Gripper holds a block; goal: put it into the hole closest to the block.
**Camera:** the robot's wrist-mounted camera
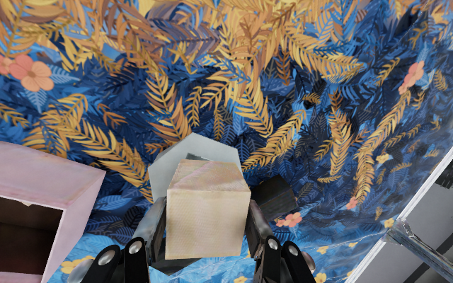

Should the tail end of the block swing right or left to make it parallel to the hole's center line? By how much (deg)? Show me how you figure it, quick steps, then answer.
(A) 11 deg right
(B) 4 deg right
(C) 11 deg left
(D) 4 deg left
Leading end at x=206, y=185
50 mm back along its center line: x=207, y=218
If it were straight, that would be at x=220, y=193
The difference has a component of 11.7 px left
At about 1.2 px/mm, that's 11.7 / 1.2 = 9.8 mm
Its tail end leans asin(9.8 / 50) = 11° that way, so its leading end points right
Final answer: A

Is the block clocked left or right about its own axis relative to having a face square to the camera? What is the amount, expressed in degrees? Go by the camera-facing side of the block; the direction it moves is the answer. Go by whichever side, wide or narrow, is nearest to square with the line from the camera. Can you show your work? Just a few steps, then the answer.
Across its leading end, its midline runs from x=179, y=184 to x=232, y=186
Square to the camera, that would run from x=179, y=186 to x=232, y=183
So it's rolled about 6° right
Final answer: Right, 6 deg

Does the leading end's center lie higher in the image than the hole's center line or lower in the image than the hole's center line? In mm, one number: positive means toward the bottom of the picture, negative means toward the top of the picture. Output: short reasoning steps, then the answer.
Leading end at x=206, y=185, hole at x=202, y=183
Gap along the axis ≈ 19.8 mm
Pushed straight in, it lands at x=203, y=183
Its miss has a component of 0.1 px toward the bottom of the picture
Scale that way ≈ 0.82 px/mm
Offset = 0.1 / 0.82 = 0.1 mm
Final answer: 0.1

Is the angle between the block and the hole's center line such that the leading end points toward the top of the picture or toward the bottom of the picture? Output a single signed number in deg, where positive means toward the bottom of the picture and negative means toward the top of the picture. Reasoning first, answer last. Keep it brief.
Leading end at x=206, y=185
50 mm back along its center line: x=207, y=218
If it were straight, that would be at x=220, y=193
The difference has a component of 25.3 px toward the bottom of the picture
At about 1.3 px/mm, that's 25.3 / 1.3 = 19.5 mm
Its tail end leans asin(19.5 / 50) = 23° that way, so its leading end points toward the top of the picture
Final answer: -23

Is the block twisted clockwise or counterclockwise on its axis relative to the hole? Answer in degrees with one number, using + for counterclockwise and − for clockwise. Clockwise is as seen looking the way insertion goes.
16
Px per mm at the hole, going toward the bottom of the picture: 0.8
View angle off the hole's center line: 14 deg
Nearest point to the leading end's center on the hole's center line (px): x=206, y=185
